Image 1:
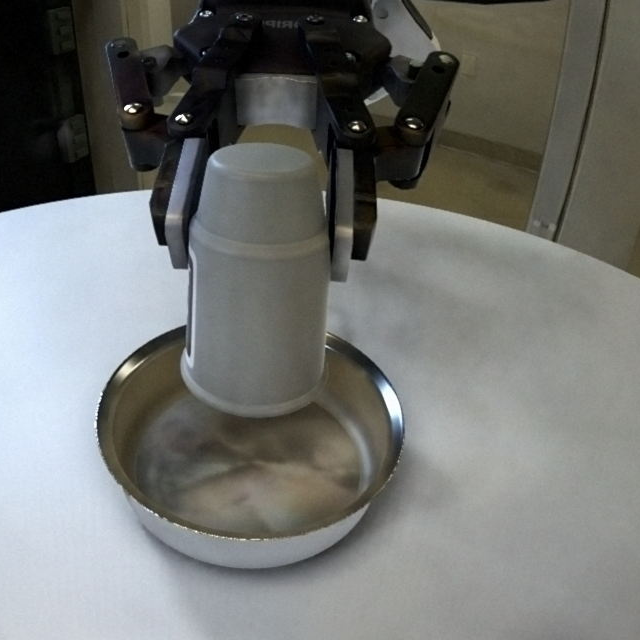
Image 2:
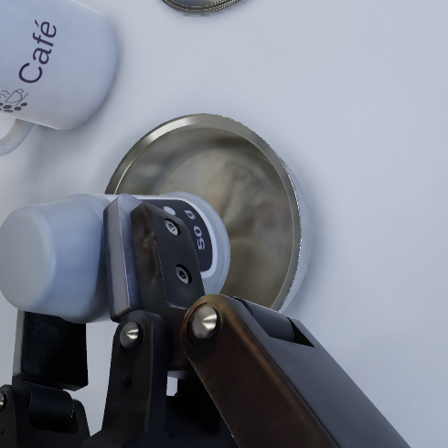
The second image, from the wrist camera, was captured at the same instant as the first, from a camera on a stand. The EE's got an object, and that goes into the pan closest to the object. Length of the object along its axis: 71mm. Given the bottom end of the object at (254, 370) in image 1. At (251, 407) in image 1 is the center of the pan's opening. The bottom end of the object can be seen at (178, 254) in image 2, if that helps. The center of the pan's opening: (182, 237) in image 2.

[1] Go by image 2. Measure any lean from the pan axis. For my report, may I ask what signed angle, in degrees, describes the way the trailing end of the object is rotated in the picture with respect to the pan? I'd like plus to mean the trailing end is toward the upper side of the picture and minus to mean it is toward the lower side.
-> -2°
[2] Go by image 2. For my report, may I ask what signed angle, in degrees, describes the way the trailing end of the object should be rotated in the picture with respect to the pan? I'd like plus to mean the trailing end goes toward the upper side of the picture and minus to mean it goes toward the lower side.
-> +2°
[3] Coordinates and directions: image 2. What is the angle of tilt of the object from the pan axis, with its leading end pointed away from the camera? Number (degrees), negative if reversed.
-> 0
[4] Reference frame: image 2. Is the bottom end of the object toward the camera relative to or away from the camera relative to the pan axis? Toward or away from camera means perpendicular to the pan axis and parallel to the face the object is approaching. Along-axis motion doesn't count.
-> Toward
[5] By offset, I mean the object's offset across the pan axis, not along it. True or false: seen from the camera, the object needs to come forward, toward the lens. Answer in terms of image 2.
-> False
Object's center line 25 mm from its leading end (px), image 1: (257, 304)
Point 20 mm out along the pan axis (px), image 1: (252, 358)
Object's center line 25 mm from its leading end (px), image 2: (133, 257)
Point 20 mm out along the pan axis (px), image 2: (149, 236)
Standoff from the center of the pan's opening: 8 mm
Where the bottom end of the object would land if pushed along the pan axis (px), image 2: (191, 254)
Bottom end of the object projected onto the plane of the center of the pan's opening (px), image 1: (253, 390)
